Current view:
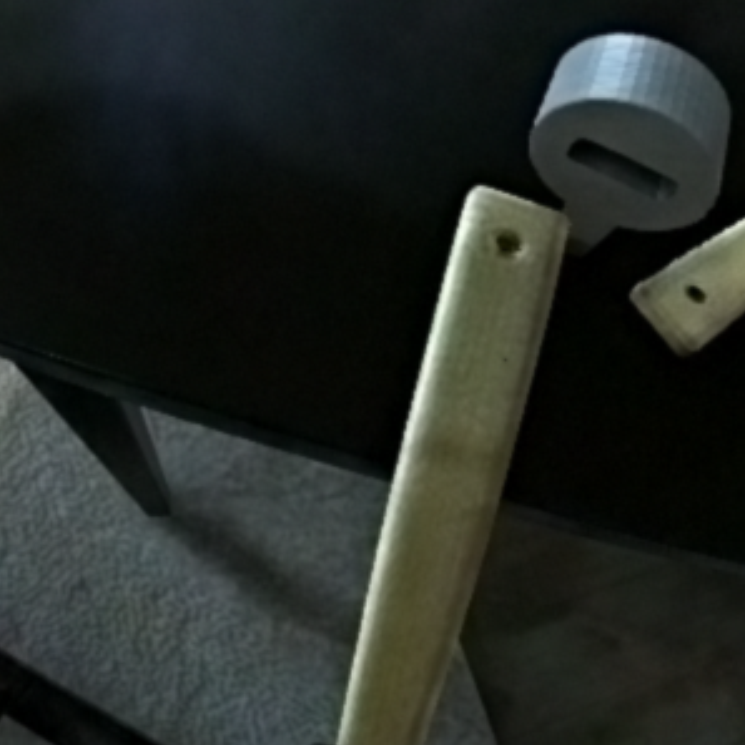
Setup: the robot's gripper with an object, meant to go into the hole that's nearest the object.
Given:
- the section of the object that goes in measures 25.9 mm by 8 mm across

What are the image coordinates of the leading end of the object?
(519, 202)
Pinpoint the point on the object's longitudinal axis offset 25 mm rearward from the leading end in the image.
(499, 278)
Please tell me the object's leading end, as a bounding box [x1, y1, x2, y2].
[471, 183, 568, 222]
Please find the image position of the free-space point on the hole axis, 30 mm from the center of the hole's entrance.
(600, 249)
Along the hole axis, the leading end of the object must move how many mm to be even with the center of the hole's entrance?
13.9 mm
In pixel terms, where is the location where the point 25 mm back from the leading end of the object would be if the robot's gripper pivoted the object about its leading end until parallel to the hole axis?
(494, 272)
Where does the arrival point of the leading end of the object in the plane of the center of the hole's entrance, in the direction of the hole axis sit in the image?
(532, 169)
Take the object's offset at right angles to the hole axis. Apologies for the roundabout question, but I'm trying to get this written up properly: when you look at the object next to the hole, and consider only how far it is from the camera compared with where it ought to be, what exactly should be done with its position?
Move it closer to the camera
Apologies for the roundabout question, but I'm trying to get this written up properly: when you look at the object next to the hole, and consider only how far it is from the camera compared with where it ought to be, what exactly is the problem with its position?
It's too far from the camera
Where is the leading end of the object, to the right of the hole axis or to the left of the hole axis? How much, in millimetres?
left, 21.3 mm
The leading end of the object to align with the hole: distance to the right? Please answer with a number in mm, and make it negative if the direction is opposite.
+21.3
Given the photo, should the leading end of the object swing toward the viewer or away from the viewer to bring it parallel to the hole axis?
away
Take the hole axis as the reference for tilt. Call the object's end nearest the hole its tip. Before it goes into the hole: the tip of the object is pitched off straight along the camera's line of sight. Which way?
Toward the lens
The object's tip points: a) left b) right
a
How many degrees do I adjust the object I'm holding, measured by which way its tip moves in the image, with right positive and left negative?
3°
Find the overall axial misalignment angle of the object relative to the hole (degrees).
7 degrees
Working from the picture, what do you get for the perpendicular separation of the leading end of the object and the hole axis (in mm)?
24.2 mm
